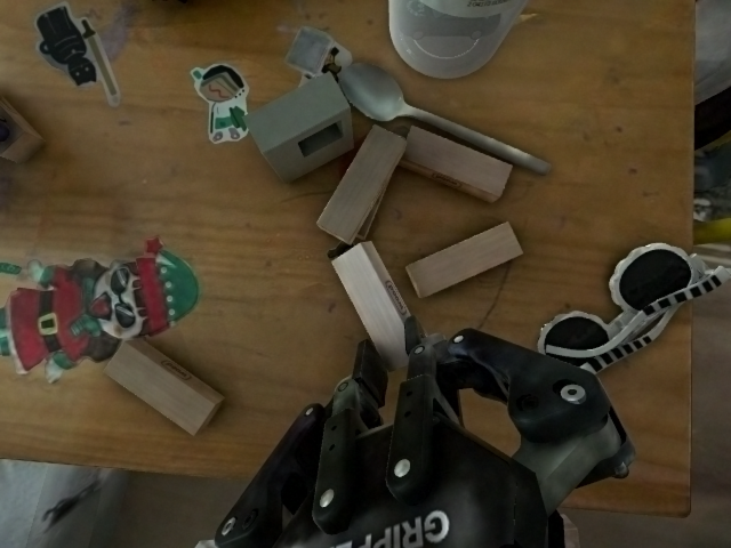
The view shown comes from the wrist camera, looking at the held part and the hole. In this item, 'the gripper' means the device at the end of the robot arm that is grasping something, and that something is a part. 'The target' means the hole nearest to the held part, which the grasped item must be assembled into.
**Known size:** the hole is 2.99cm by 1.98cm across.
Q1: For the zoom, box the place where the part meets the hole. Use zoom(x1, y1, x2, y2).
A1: zoom(190, 90, 510, 410)
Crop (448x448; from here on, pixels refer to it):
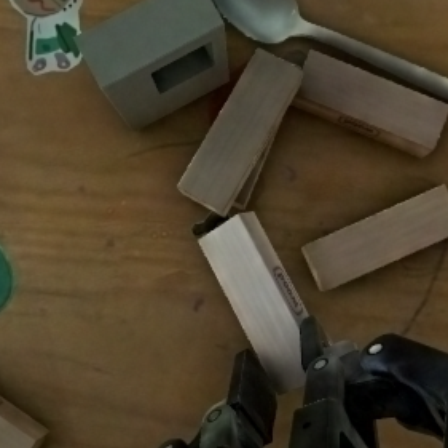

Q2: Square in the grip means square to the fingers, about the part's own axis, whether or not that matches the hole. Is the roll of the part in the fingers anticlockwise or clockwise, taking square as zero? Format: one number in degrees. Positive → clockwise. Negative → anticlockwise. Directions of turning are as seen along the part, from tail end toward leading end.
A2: -15.3

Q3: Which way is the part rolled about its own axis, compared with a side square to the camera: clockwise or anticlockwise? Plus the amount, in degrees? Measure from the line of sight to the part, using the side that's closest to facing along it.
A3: anticlockwise, 29.6°

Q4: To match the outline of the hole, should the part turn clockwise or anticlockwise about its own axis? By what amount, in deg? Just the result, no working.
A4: clockwise, 30.8°

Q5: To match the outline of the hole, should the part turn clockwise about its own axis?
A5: yes

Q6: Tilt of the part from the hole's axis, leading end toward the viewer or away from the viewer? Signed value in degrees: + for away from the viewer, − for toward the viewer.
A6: +0.9

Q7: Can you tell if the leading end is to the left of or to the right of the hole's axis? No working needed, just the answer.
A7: left

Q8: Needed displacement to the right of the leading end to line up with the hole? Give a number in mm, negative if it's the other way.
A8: +17.6

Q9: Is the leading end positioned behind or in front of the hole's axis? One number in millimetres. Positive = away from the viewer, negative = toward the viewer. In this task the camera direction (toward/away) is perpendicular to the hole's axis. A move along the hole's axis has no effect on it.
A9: -1.6

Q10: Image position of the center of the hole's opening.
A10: (184,69)

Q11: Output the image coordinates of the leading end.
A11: (225,225)

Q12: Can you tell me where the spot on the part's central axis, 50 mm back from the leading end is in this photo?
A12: (278,327)

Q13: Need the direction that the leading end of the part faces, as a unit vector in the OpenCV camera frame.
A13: [-0.47, -0.88, 0.08]

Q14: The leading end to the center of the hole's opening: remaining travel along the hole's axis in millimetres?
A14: 71.5 mm

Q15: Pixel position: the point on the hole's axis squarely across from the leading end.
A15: (260,206)

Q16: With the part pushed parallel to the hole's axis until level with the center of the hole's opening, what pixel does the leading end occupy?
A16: (149,87)

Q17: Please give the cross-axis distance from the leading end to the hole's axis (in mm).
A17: 17.7 mm
